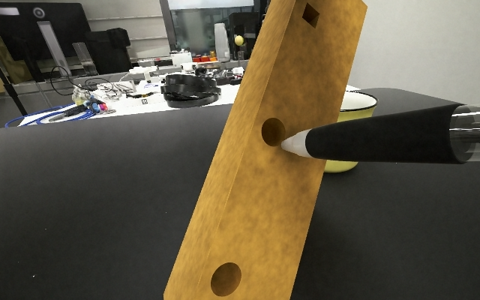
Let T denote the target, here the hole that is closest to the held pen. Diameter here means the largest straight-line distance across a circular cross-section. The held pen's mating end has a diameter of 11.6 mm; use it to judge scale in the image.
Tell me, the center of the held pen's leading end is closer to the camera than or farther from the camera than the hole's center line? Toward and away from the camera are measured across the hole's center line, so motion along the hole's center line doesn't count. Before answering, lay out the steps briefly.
Leading end at [284, 145], hole at [273, 132]
Gap along the axis ≈ 0.8 mm
Pushed straight in, it lands at [283, 145]
Its miss has a component of 8.2 px farther from the camera
Scale that way ≈ 1.92 px/mm
Offset = 8.2 / 1.92 = 4.3 mm
Final answer: farther
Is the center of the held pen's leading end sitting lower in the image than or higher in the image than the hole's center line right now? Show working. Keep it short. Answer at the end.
Leading end at [284, 145], hole at [273, 132]
Gap along the axis ≈ 0.8 mm
Pushed straight in, it lands at [283, 145]
Its miss has a component of 13.9 px down in the image
Scale that way ≈ 2.33 px/mm
Offset = 13.9 / 2.33 = 6.0 mm
Final answer: lower
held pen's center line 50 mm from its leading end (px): [439, 135]
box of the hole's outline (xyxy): [261, 117, 285, 146]
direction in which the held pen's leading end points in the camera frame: [-0.39, 0.02, 0.92]
